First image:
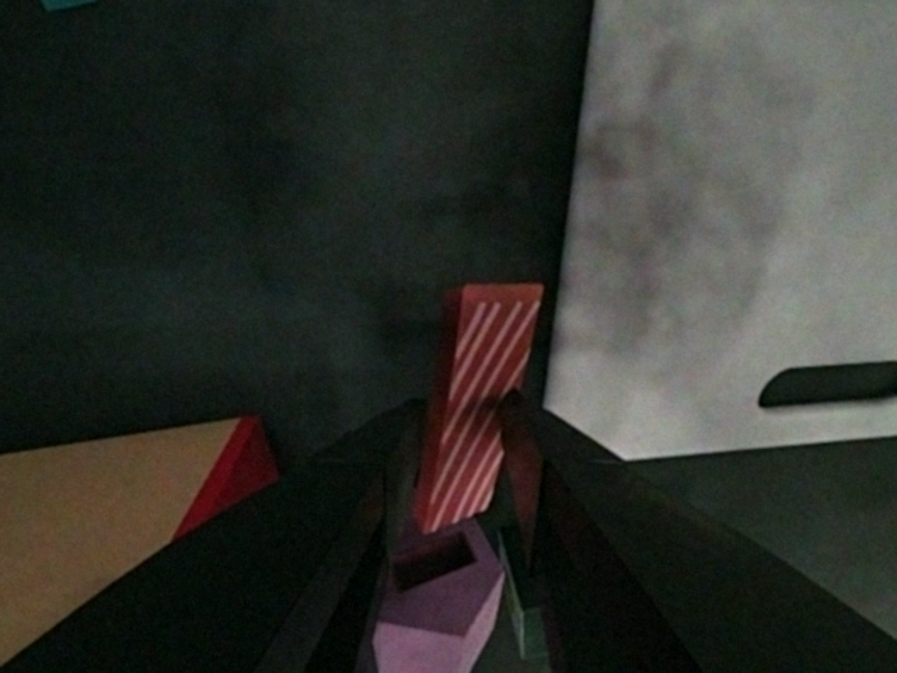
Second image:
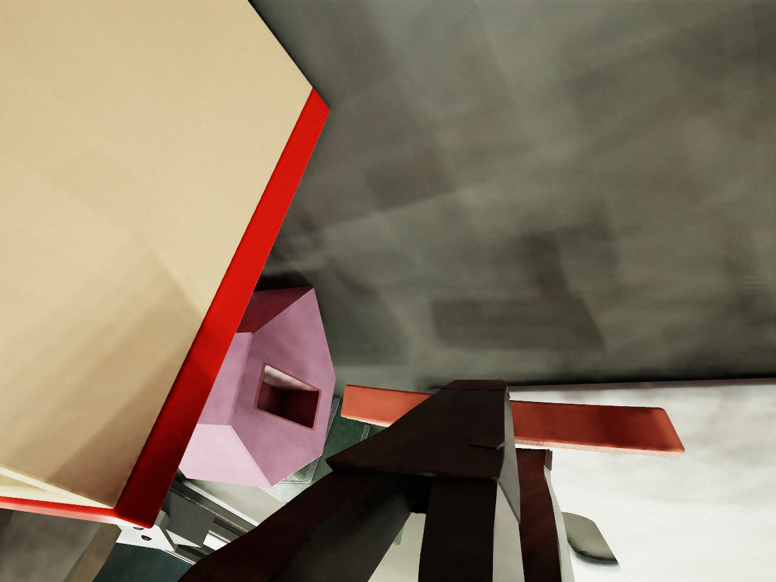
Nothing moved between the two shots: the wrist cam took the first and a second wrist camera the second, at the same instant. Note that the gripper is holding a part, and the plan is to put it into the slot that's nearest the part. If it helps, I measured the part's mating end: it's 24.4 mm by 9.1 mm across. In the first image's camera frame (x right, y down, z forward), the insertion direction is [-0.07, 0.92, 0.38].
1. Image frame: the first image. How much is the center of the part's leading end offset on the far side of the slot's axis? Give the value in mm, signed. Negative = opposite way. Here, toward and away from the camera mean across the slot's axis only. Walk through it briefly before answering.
The first image: leading end at (450, 511), slot at (433, 559)
The second image: leading end at (362, 406), slot at (290, 398)
Let g be the gap along the axis, d the offset away from the first image's camera, and s the offset to the right in the first image
s ≈ 4.3 mm
In the first image it looks 13.7 mm out along the axis: 0.56 g + 0.83 d - 0.02 s = 13.7
In the second image it looks 20.1 mm out along the axis: 0.79 g + 0.4 d + 0.47 s = 20.1
Solving: g = 22.0 mm, d = 1.8 mm
=> 1.8

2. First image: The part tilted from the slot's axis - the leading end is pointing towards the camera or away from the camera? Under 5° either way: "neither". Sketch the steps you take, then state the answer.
Leading end at (450, 511)
50 mm back along its center line: (476, 384)
If it were straight, that would be at (464, 381)
The difference has a component of 1.3 px towards the camera
At about 1.82 px/mm, that's 1.3 / 1.82 = 0.7 mm
Its back end leans asin(0.7 / 50) = 1° that way, so its leading end points away from the camera
=> neither

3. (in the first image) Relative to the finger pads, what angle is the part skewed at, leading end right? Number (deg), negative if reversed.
-8

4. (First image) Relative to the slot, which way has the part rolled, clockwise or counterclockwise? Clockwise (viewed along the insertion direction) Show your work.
Across its leading end, its midline runs from (417, 524) to (480, 499)
Matched to the slot, that would run from (416, 521) to (482, 502)
So it's rolled about 6° counterclockwise
=> counterclockwise

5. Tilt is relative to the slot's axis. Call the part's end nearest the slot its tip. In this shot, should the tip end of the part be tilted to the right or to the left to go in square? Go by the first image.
It should be tilted to the right.

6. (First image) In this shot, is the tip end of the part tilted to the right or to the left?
It's tilted to the left.

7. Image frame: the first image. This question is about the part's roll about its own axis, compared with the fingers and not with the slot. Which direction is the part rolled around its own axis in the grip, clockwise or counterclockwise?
counterclockwise
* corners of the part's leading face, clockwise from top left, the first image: (412, 513), (473, 490), (487, 509), (423, 536)
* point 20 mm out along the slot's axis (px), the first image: (436, 518)
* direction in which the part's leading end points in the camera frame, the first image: [-0.14, 0.91, 0.40]
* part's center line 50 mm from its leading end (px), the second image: (543, 423)
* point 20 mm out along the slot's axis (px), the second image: (347, 400)
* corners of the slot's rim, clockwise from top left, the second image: (265, 364), (319, 390), (312, 429), (255, 407)
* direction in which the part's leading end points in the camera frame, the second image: [-0.90, 0.01, 0.44]
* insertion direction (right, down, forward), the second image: [-0.88, 0.07, 0.46]
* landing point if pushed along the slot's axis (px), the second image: (299, 404)
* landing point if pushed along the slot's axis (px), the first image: (446, 556)
